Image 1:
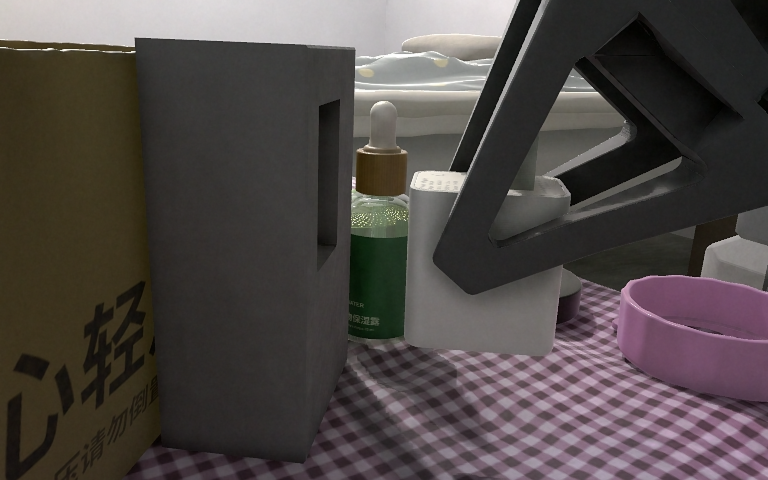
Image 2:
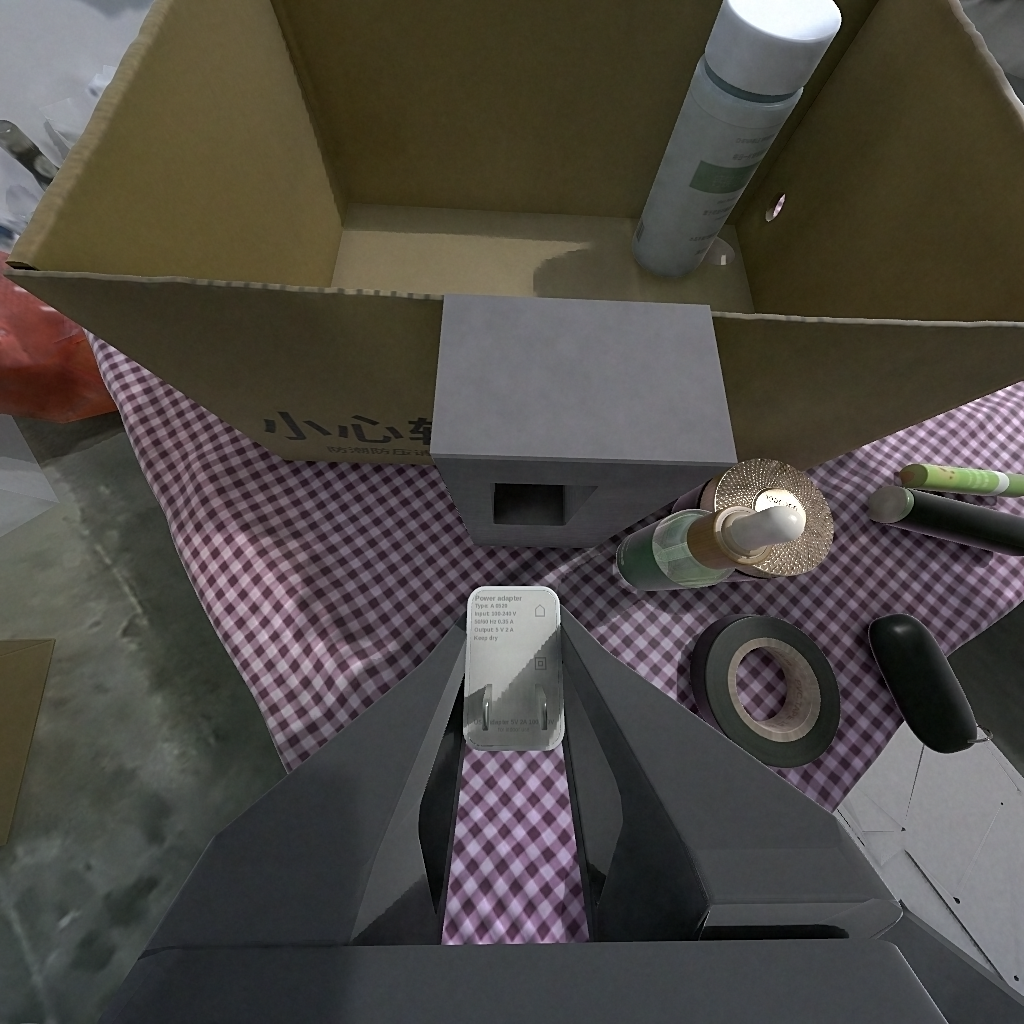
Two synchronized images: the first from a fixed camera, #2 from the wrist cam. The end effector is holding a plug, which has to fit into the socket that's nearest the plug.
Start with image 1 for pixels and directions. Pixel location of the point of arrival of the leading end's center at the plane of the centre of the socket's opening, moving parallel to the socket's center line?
x=323, y=249

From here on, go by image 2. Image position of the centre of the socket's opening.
x=535, y=509

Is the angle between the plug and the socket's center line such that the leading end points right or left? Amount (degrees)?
1° left

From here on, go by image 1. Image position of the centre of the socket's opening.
x=328, y=183

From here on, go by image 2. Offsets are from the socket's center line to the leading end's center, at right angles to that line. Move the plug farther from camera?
No

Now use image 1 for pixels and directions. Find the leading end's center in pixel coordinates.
x=408, y=256

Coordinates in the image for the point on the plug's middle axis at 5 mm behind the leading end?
x=426, y=257

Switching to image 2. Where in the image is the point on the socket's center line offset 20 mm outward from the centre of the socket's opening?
x=535, y=573

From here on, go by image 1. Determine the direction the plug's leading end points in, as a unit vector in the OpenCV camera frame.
[-0.99, -0.06, 0.10]

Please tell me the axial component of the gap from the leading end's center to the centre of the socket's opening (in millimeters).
24.3

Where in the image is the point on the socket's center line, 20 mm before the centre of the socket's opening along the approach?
x=398, y=187

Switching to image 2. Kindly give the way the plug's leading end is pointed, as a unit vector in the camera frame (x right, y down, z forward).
[0.00, -0.96, 0.28]

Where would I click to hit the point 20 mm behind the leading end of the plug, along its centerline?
x=512, y=651

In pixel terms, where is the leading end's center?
x=512, y=589

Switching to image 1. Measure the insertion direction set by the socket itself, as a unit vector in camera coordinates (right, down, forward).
[-0.99, -0.08, 0.11]

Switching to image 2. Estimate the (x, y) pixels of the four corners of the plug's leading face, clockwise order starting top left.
x=473, y=586, x=554, y=586, x=539, y=592, x=483, y=592

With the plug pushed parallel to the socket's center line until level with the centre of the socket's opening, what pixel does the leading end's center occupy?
x=513, y=521

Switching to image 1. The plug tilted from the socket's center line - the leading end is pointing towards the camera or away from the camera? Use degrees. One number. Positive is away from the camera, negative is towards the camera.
-1

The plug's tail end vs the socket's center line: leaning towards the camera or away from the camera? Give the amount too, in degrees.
1° away
